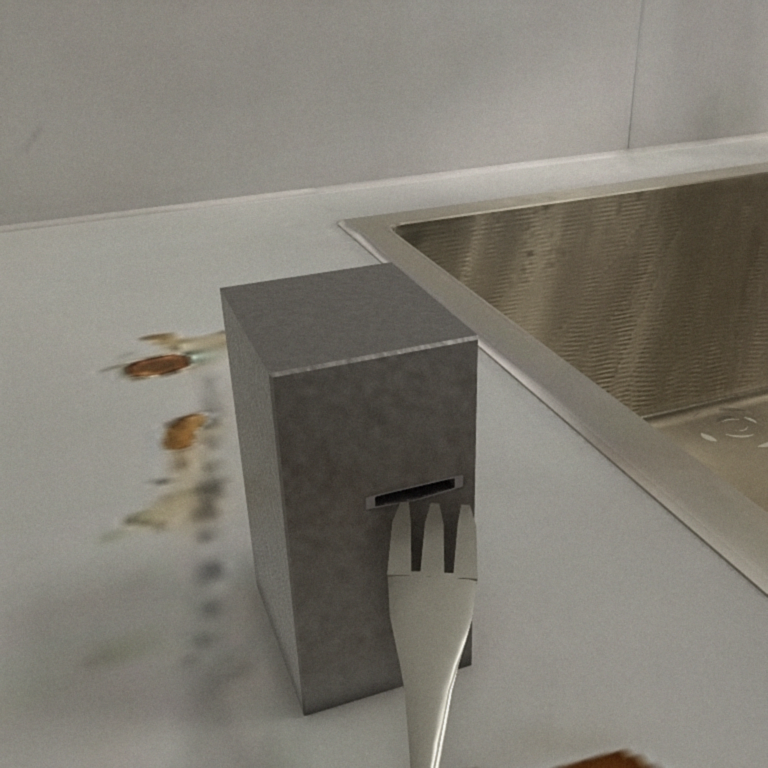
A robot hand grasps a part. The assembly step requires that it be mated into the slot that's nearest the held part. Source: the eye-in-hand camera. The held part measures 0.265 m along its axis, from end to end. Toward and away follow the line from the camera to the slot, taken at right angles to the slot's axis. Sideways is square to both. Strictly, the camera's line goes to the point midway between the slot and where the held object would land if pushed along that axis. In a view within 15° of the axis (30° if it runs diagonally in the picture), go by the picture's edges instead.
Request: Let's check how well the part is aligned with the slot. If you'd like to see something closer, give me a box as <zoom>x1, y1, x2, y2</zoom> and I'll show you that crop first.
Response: <zoom>280, 348, 700, 768</zoom>
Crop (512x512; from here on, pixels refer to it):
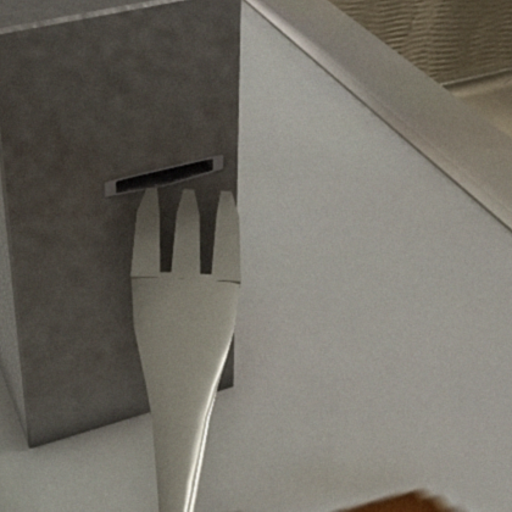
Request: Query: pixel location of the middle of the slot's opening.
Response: (165, 176)
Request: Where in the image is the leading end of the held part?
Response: (188, 192)
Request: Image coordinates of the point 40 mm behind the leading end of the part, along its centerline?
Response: (179, 428)
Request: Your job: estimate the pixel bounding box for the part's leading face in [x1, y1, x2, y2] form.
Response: [144, 187, 233, 197]
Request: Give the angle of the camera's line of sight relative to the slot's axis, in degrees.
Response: 40°
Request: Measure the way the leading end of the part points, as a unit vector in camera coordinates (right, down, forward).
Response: [0.07, -0.63, 0.77]
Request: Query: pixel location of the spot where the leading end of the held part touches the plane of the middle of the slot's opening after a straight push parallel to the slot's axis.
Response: (176, 175)
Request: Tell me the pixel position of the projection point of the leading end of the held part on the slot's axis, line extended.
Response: (177, 193)
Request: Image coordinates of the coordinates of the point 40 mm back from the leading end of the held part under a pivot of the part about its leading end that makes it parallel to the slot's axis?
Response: (317, 367)
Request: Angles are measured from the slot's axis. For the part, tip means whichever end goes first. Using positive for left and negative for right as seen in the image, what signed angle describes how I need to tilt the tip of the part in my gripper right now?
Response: 27°
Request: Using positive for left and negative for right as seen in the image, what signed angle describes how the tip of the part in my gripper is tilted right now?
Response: -27°
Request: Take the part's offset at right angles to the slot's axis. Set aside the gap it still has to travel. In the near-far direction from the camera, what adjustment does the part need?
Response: Move it nearer the camera.
